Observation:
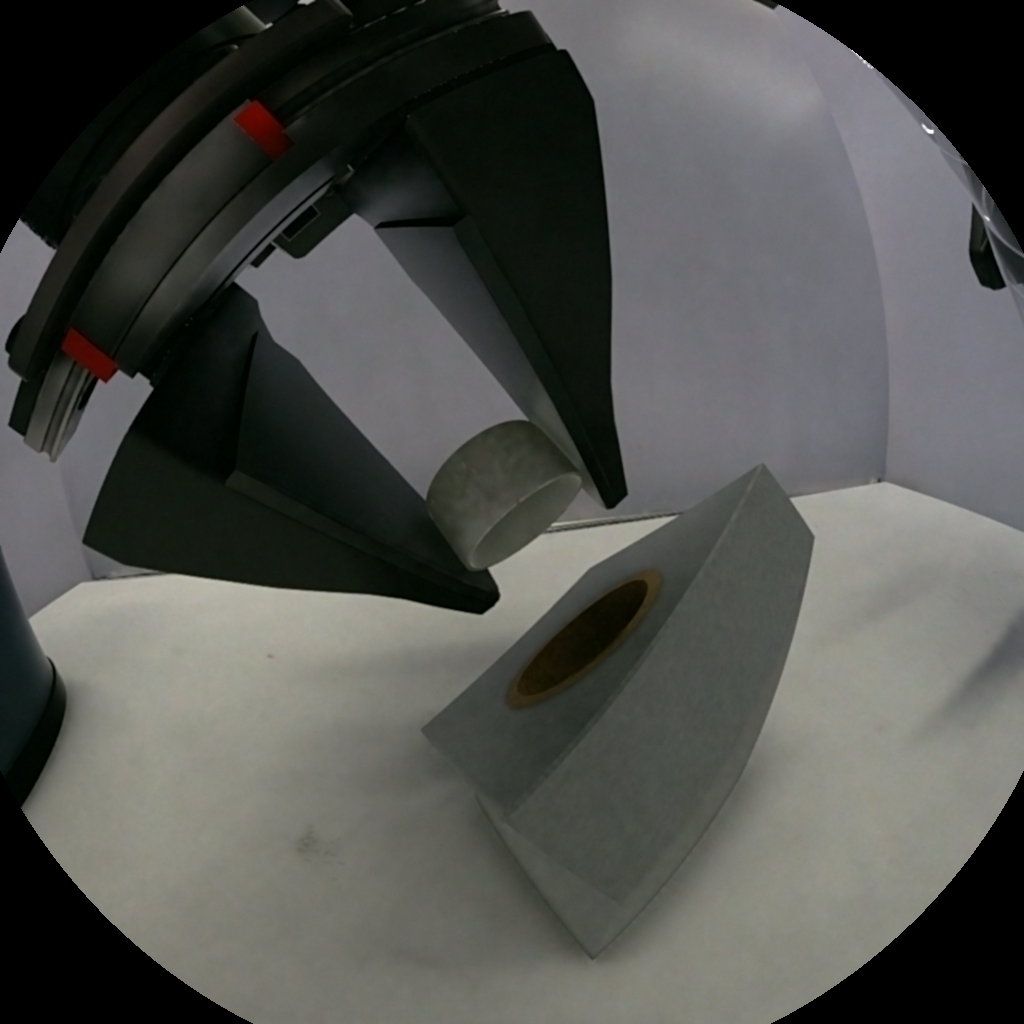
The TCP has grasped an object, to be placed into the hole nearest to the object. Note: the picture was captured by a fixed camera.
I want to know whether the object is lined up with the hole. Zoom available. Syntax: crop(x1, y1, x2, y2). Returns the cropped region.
crop(370, 390, 760, 780)
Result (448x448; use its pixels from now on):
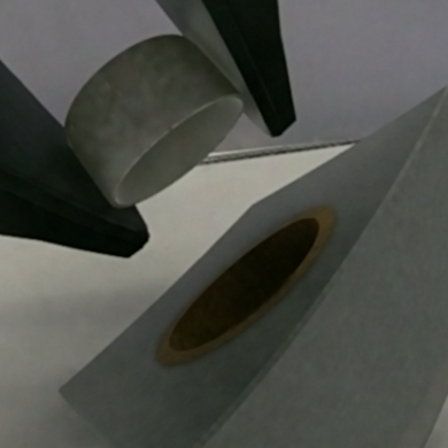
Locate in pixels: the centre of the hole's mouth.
[242, 282]
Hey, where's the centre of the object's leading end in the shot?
[181, 154]
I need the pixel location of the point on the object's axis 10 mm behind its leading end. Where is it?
[147, 113]
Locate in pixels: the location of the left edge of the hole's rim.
[168, 342]
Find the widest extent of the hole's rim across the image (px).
195
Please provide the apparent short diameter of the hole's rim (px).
50
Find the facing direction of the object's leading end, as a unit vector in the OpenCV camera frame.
[0.60, 0.74, -0.31]
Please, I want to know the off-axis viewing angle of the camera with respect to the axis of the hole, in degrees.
75
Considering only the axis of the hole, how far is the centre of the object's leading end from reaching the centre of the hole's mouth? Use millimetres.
23.8 mm
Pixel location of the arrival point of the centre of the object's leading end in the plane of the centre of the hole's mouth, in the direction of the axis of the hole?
[268, 254]
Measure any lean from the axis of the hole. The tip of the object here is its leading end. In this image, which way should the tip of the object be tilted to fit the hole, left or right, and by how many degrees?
Right, 2 degrees
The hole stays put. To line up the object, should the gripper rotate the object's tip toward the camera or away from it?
Rotate the tip 12° away from the camera.
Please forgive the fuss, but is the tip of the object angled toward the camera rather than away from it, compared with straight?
Yes
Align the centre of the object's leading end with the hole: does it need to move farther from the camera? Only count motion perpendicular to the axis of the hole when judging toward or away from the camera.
No
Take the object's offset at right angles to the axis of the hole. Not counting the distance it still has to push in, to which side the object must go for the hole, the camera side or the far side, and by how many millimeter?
To the camera side, 2.5 mm.
